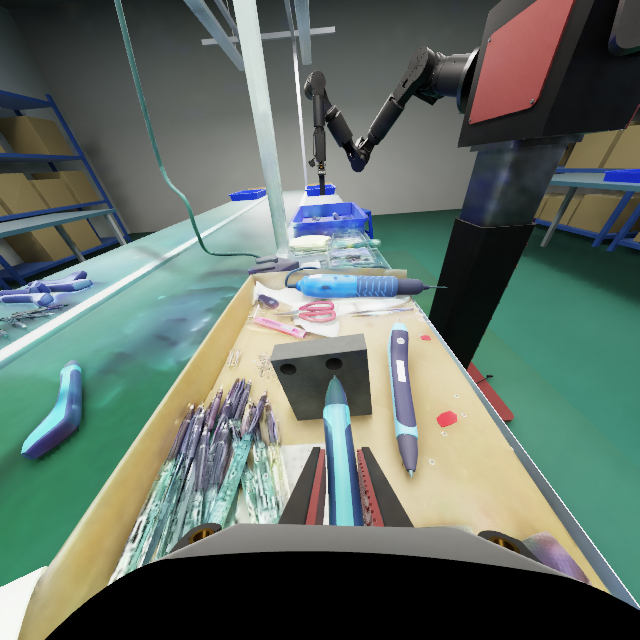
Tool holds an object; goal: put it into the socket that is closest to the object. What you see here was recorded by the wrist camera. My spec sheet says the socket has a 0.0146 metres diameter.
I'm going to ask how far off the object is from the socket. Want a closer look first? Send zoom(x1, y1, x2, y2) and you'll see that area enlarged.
zoom(280, 340, 380, 440)
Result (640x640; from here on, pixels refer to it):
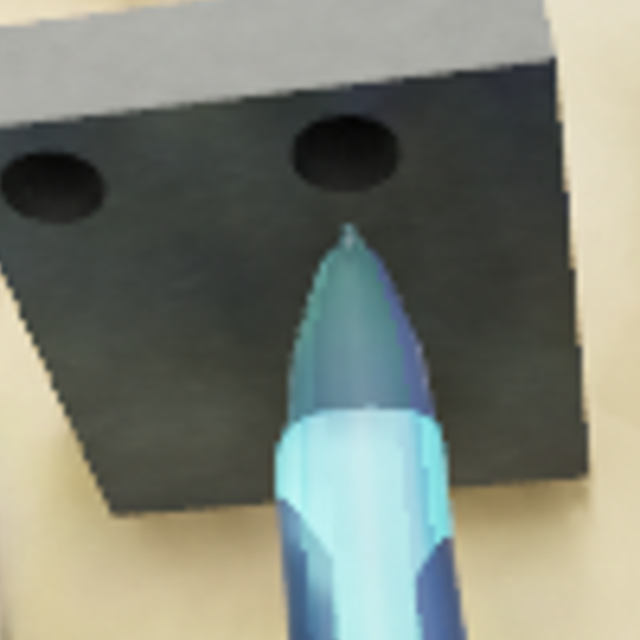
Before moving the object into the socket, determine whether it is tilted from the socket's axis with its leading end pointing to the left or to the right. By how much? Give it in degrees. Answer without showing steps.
0°
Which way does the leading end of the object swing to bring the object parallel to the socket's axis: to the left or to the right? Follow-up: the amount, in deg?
0°
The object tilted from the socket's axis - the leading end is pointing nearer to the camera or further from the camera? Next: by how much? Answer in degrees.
Nearer, 4°
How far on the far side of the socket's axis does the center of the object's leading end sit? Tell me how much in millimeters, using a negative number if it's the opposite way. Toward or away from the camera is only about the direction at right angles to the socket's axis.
9.9
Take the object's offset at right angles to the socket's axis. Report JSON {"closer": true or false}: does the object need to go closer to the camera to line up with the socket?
{"closer": true}
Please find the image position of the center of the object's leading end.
[349, 226]
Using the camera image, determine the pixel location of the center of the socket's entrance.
[345, 154]
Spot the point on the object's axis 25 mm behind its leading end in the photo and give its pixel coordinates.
[355, 400]
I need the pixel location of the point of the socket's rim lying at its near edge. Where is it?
[344, 115]
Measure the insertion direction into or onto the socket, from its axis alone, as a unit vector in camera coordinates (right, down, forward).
[0.02, -0.58, 0.81]
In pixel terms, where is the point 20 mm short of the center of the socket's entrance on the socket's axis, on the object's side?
[351, 278]
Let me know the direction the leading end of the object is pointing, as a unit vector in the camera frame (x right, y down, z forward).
[0.02, -0.64, 0.77]
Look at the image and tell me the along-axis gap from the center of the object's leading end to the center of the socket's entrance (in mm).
3.8 mm
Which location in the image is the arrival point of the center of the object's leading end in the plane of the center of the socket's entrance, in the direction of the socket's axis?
[348, 205]
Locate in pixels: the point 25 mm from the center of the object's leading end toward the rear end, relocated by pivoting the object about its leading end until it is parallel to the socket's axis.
[356, 392]
